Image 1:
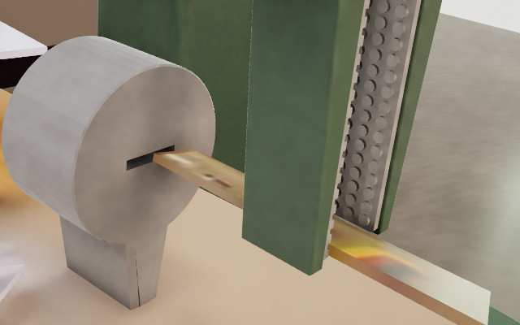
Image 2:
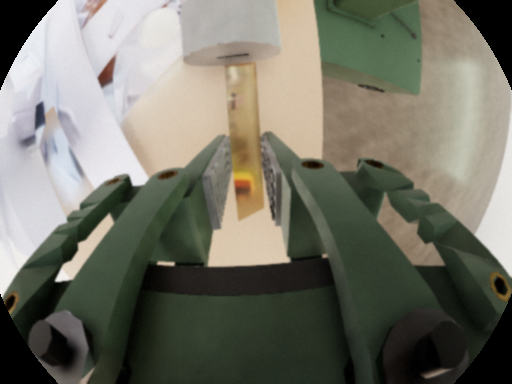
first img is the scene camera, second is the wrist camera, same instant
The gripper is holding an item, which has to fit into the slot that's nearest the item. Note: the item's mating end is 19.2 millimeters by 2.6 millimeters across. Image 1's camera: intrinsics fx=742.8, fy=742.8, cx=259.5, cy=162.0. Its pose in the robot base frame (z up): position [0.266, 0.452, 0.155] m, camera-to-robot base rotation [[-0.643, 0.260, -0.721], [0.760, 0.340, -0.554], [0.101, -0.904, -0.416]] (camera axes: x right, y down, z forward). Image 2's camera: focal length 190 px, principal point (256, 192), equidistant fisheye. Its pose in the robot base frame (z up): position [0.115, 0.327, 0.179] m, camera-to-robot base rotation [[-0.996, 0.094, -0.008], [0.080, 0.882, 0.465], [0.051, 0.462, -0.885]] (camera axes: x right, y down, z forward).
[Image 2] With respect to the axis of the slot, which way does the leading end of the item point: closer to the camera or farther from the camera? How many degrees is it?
closer, 0.3°

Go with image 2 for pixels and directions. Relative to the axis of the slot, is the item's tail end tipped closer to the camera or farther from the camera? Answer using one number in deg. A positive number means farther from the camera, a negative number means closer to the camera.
0.3

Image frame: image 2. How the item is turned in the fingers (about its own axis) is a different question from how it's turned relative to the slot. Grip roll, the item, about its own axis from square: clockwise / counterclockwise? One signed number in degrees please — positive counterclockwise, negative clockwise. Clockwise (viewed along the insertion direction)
-13.3

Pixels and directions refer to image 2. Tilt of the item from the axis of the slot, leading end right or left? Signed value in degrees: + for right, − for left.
1.3

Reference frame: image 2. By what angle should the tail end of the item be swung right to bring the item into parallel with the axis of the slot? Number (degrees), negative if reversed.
1.3

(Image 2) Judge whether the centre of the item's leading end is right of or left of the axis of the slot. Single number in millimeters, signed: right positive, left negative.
4.2

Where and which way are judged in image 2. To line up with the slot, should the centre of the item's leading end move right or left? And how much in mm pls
left, 4.2 mm

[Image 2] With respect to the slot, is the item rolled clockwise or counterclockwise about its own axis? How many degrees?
clockwise, 12.5°

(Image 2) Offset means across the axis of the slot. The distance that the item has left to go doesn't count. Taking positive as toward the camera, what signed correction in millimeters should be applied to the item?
-2.0 mm
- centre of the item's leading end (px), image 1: (173, 154)
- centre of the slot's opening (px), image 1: (151, 157)
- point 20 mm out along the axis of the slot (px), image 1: (196, 179)
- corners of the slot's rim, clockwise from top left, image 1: (126, 160), (174, 144), (174, 154), (126, 170)
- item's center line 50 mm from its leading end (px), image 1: (297, 217)
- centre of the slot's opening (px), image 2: (232, 56)
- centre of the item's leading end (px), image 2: (240, 62)
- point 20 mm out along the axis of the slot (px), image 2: (235, 86)
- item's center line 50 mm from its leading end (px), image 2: (245, 140)
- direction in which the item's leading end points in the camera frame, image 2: [-0.06, -0.88, -0.47]
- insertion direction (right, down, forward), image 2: [-0.08, -0.88, -0.46]
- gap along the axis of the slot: 5.4 mm
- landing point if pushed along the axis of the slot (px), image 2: (239, 54)
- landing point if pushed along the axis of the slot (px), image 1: (161, 148)
